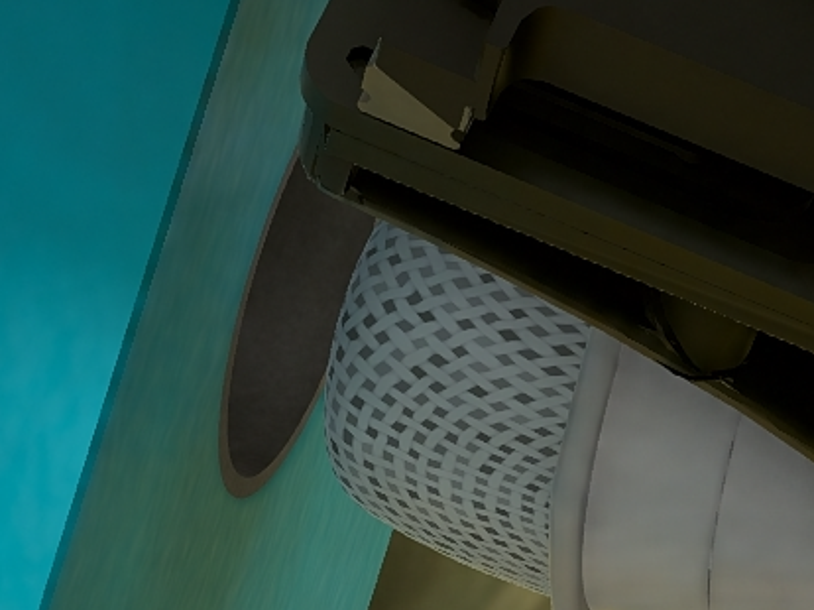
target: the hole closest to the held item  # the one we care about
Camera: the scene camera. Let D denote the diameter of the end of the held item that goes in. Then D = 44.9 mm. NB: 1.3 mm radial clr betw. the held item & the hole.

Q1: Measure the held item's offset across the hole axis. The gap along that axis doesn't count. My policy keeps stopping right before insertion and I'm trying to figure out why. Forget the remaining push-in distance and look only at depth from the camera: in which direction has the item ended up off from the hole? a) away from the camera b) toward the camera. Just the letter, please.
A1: b
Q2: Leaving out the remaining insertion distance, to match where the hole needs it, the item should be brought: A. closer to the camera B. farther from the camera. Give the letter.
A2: B
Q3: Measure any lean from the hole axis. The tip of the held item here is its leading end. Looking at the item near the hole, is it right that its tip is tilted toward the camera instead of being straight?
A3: No
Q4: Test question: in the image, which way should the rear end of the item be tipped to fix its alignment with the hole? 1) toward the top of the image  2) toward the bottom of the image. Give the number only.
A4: 2
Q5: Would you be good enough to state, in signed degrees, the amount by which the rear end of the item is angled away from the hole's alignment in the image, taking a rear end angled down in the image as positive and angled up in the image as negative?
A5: -2°
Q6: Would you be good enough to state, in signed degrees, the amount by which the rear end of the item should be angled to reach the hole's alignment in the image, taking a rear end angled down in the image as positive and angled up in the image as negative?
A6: +2°
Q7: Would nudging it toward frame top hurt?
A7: No
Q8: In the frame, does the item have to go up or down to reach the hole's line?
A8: It has to go up in the frame.
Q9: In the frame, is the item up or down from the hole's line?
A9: It's down from the line in the frame.
